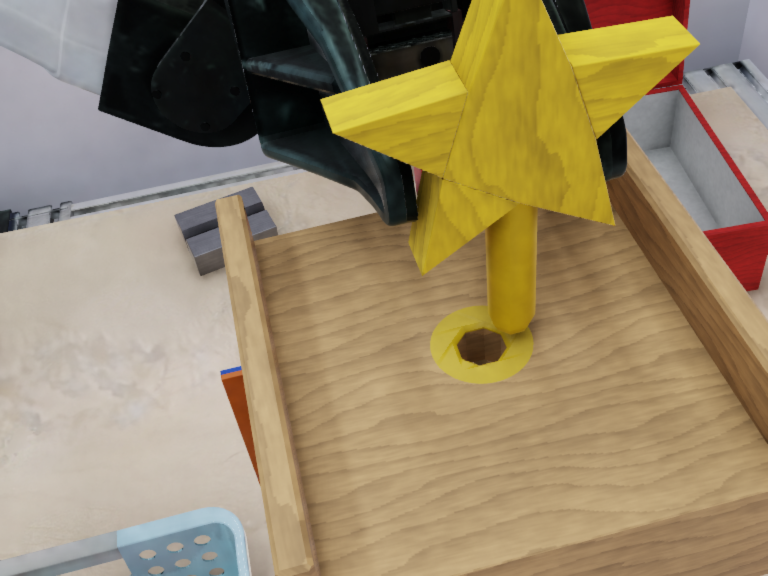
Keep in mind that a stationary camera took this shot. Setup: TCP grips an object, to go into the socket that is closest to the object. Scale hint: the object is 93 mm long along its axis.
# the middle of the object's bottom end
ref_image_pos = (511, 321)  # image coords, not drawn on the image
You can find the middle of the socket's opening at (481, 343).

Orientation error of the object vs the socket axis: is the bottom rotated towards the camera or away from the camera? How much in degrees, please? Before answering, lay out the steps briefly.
If it were straight, the object would be seen about 42° from end-on
It's seen about 41° from end-on
Its top leans 42 - 41 = 1° towards the camera, so its bottom points away from the camera
Answer: 1° away
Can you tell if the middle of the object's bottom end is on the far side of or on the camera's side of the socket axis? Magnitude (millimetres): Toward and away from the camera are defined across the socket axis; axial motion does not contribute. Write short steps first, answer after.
Bottom at (511, 321), socket at (481, 343)
Gap along the axis ≈ 3.4 mm
Pushed straight in, it lands at (511, 331)
Its miss has a component of 11.5 px away from the camera
Scale that way ≈ 3.23 px/mm
Offset = 11.5 / 3.23 = 3.6 mm
Answer: 3.6 mm to the far side
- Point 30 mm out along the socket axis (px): (477, 249)
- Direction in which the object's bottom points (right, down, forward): [0.10, 0.69, 0.72]
